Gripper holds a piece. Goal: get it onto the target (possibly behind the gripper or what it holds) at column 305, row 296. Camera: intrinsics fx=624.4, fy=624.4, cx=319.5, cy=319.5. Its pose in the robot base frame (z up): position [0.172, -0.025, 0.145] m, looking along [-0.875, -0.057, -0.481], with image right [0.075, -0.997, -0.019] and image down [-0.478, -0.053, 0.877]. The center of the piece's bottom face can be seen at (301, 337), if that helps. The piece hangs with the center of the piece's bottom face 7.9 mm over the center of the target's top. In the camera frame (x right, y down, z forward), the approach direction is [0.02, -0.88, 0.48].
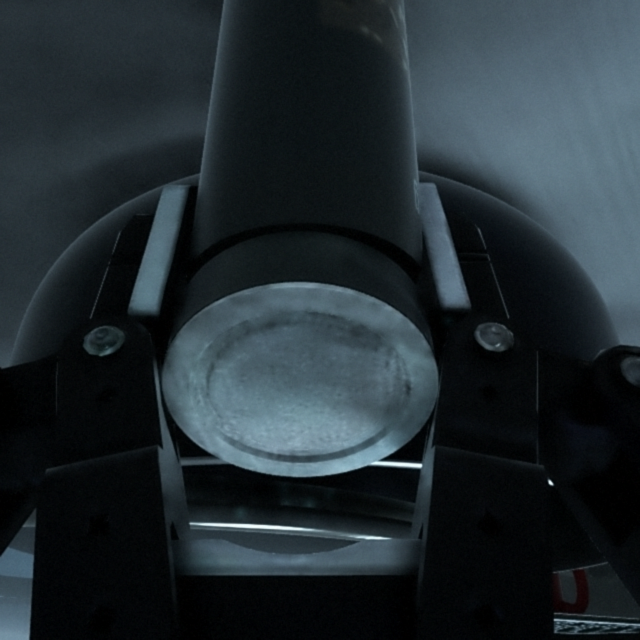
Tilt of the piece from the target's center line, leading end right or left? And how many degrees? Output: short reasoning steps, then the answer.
Leading end at (301, 337)
10 mm back along its center line: (300, 381)
If it were straight, that would be at (299, 394)
The difference has a component of 0.0 px right
At about 6.52 px/mm, that's 0.0 / 6.52 = 0.0 mm
Its back end leans asin(0.0 / 10) = 0° that way
Answer: 0 deg
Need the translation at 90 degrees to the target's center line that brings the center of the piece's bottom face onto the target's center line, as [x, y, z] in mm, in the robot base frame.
[-0.1, -0.4, 0.0]
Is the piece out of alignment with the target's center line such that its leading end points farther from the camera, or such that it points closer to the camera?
Farther
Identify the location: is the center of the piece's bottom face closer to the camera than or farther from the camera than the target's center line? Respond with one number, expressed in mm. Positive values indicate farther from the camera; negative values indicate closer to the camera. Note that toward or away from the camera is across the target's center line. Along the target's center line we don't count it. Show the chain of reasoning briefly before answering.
Leading end at (301, 337), target at (305, 296)
Gap along the axis ≈ 7.9 mm
Pushed straight on, it lands at (303, 295)
Its miss has a component of 0.3 px closer to the camera
Scale that way ≈ 3.03 px/mm
Offset = 0.3 / 3.03 = 0.1 mm
Answer: -0.1
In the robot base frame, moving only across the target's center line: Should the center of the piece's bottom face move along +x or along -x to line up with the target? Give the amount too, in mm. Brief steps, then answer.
Move right ≈ 0.4 mm, along [0.03, -1.00, 0.00]
Move farther from the camera ≈ 0.1 mm, along [-1.00, -0.03, 0.00]
x: 0.4 × 0.03 + 0.1 × -1.0 = -0.1 mm
Answer: 0.1 mm -x
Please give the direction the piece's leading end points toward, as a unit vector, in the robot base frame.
[-0.36, -0.01, -0.93]
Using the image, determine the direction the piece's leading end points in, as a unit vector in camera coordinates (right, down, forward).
[0.00, -0.65, 0.76]
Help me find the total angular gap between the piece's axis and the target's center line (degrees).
21
